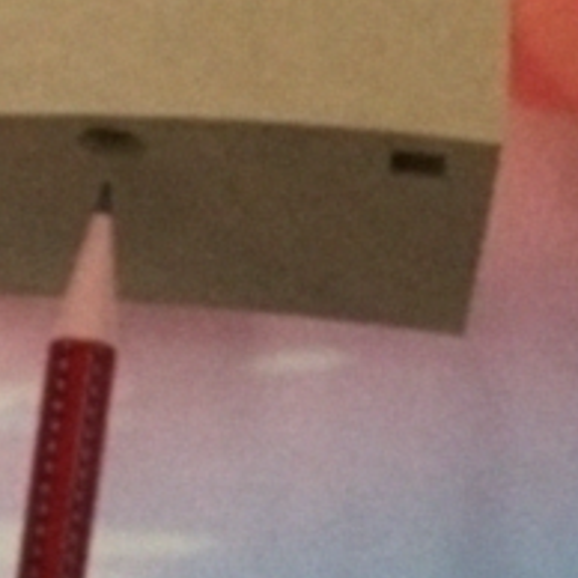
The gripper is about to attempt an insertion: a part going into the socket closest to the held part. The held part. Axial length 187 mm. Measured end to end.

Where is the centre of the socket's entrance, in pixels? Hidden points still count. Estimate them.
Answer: (111, 143)

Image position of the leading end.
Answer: (107, 182)

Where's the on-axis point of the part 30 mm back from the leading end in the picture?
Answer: (69, 446)

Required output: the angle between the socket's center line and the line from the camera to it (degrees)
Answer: 67°

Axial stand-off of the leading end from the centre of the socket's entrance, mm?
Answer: 2 mm

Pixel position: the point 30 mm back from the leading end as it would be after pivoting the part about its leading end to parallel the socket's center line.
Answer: (68, 445)

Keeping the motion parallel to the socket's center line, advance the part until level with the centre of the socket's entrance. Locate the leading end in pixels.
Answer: (109, 168)

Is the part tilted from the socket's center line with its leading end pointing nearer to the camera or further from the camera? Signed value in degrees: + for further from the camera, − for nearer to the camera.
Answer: -1

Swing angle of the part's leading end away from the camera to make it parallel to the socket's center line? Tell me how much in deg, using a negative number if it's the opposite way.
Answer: +1

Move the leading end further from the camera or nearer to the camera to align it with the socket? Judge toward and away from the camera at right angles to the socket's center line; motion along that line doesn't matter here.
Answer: nearer

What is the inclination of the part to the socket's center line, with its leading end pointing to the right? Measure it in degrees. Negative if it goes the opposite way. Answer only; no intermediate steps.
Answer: 0

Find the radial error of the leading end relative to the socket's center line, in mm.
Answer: 7 mm
